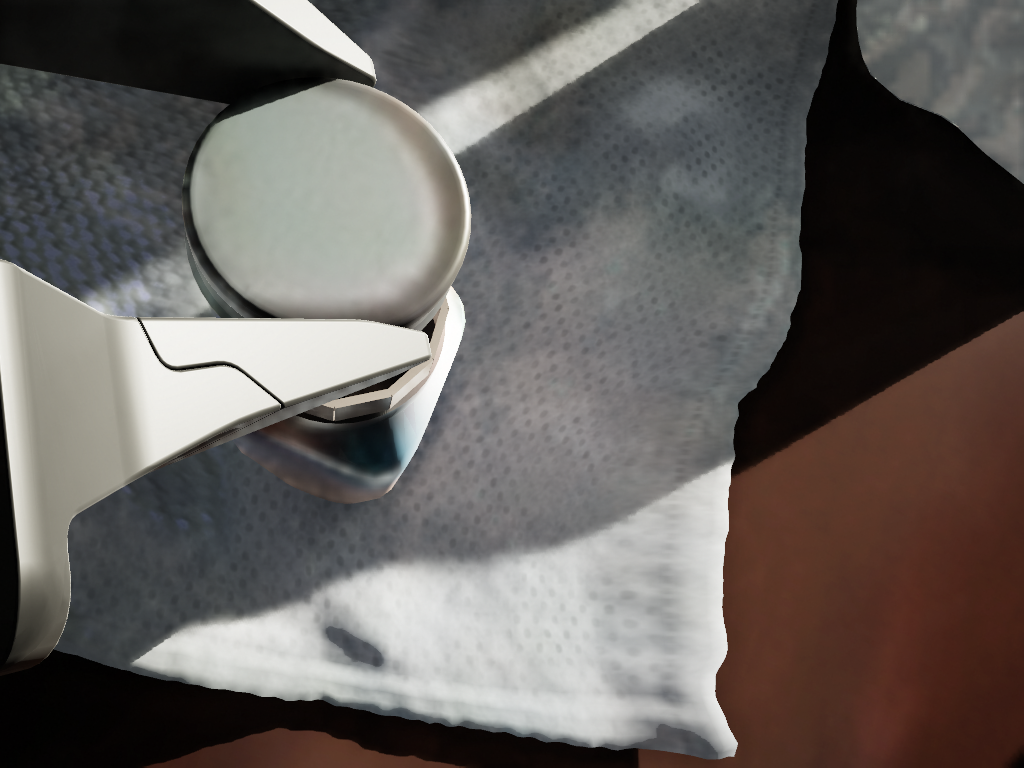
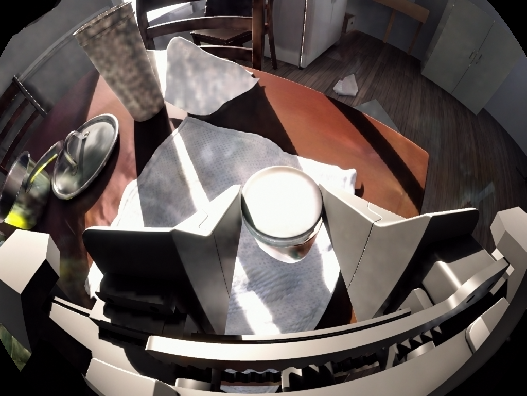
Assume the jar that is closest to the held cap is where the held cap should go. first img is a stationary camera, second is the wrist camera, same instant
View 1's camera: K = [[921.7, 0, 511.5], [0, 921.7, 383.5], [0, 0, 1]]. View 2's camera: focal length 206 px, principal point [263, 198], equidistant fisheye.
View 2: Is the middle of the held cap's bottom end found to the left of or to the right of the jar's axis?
Left

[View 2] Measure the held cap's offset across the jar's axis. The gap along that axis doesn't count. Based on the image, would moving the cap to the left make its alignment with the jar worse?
Yes

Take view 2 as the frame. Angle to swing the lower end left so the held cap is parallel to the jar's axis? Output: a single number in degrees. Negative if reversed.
0

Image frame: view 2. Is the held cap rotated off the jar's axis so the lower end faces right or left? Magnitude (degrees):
0 degrees

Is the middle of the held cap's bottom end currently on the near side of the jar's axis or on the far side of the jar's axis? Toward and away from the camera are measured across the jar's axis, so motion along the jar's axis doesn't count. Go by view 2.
Near side

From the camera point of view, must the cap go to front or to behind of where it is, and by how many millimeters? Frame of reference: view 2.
To behind, 3.4 mm

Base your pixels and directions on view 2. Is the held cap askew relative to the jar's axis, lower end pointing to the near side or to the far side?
Near side

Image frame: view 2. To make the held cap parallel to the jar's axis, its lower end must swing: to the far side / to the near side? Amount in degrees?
5 degrees to the far side

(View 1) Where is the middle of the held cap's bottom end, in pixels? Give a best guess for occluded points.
[326, 237]

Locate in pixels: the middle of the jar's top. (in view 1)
[340, 301]

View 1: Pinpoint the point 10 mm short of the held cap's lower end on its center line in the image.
[331, 209]

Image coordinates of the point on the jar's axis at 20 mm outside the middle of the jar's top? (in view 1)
[341, 252]

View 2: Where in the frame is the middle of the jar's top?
[293, 212]

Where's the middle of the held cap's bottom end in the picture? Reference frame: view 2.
[280, 209]

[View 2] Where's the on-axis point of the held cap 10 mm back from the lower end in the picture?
[282, 201]

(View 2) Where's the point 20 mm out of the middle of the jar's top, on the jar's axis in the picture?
[298, 199]

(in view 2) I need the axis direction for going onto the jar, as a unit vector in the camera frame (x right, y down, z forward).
[0.02, 0.40, 0.92]

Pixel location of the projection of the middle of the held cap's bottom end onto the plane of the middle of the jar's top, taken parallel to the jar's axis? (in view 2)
[280, 214]

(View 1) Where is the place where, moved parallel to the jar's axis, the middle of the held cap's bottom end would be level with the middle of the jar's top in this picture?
[326, 258]

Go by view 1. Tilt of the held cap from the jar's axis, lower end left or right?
Left

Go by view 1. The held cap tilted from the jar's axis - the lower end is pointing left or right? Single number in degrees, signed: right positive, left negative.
-5
